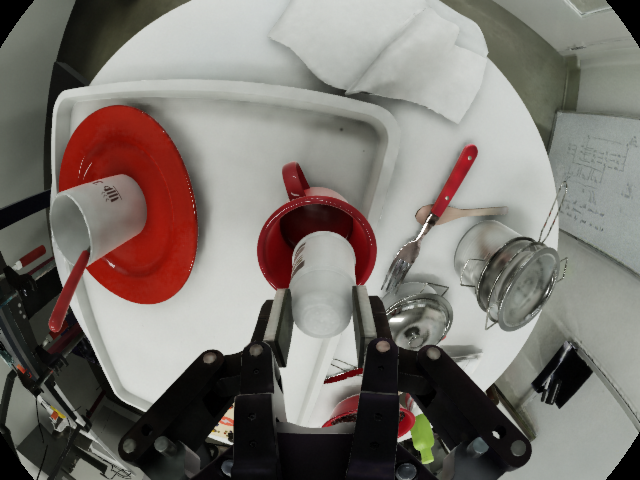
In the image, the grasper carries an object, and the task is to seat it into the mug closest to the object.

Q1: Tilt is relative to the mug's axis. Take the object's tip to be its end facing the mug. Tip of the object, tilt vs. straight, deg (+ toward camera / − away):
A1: -1.7°
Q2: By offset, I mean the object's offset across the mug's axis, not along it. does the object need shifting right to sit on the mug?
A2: no
